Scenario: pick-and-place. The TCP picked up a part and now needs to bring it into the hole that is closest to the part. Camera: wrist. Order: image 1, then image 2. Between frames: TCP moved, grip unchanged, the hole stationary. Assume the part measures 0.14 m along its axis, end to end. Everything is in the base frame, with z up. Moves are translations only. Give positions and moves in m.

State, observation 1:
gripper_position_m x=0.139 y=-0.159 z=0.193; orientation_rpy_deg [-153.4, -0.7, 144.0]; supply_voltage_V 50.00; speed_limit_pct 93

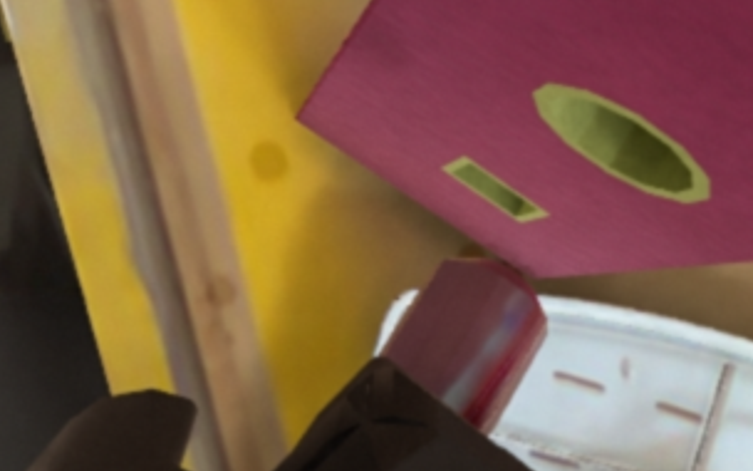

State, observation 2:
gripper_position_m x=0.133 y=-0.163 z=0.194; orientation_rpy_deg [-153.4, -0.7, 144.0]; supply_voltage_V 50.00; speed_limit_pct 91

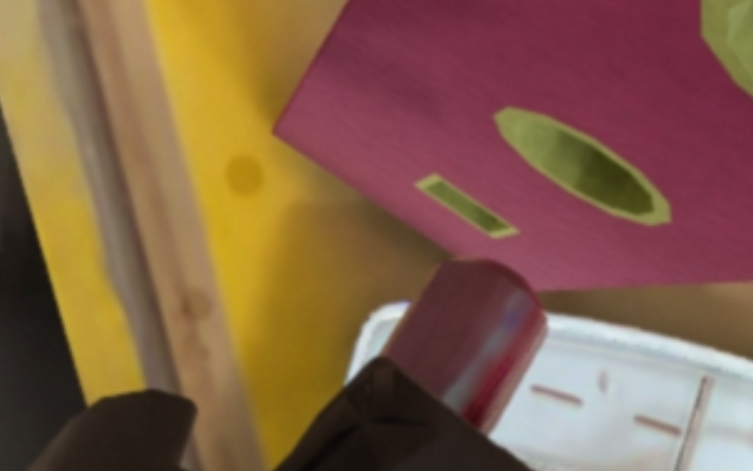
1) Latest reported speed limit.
91%
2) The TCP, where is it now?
x=0.133 y=-0.163 z=0.194
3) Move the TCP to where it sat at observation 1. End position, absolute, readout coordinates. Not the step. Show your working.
Now at x=0.133 y=-0.163 z=0.194
Move by x=0.006 y=0.004 z=-0.001
x: 0.133 + 0.006 = 0.139
y: -0.163 + 0.004 = -0.159
z: 0.194 - 0.001 = 0.193
Final answer: x=0.139 y=-0.159 z=0.193
